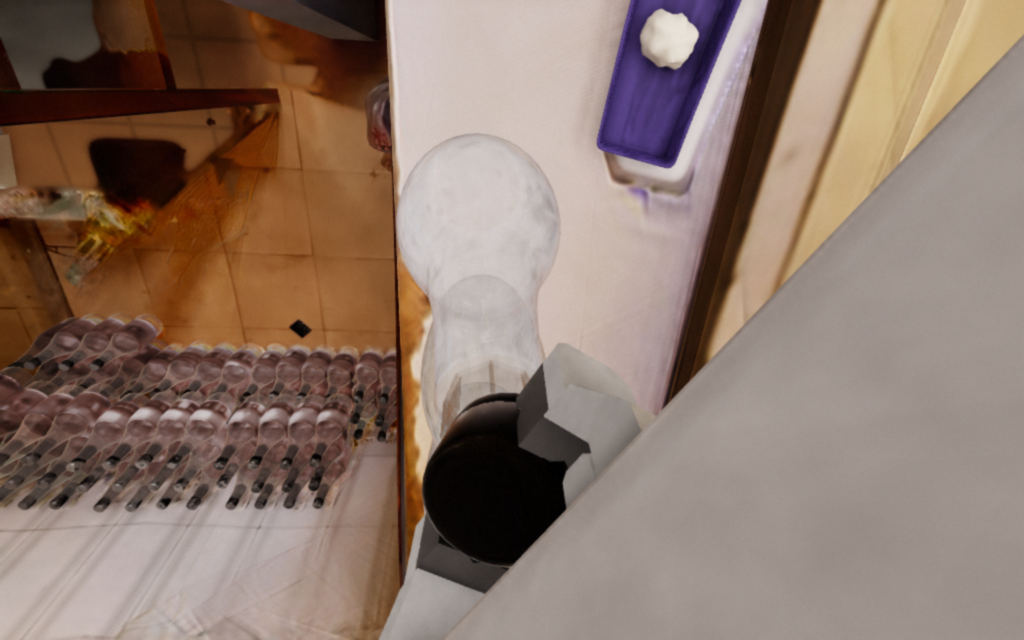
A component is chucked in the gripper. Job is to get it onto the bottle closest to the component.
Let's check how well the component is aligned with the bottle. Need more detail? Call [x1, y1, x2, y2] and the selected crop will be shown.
[360, 330, 620, 590]
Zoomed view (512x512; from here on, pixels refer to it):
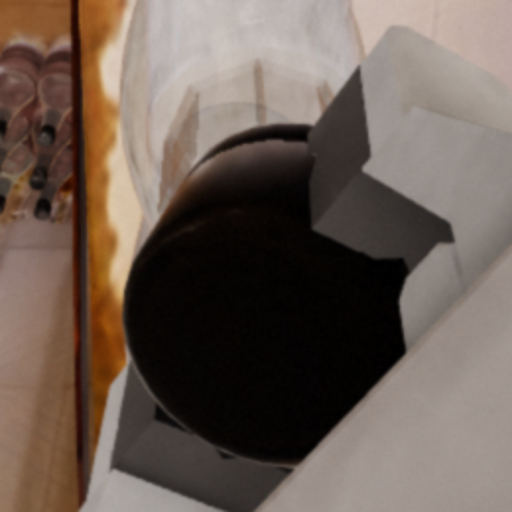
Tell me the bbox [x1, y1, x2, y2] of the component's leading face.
[176, 121, 436, 353]
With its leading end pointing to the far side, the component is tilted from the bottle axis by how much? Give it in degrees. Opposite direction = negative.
+11
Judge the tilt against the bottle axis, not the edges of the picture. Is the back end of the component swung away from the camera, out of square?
No
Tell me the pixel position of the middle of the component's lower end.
(302, 242)
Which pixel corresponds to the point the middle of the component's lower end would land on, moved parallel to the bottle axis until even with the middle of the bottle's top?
(298, 203)
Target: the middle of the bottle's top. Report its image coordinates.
(263, 208)
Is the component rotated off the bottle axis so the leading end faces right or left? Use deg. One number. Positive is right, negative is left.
+16
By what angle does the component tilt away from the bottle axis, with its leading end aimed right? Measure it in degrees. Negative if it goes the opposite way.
+16
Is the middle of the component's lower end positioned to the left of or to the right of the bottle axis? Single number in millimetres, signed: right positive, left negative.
+4
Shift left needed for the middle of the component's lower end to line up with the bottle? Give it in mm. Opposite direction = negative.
+4
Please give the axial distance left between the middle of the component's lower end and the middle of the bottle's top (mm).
7 mm
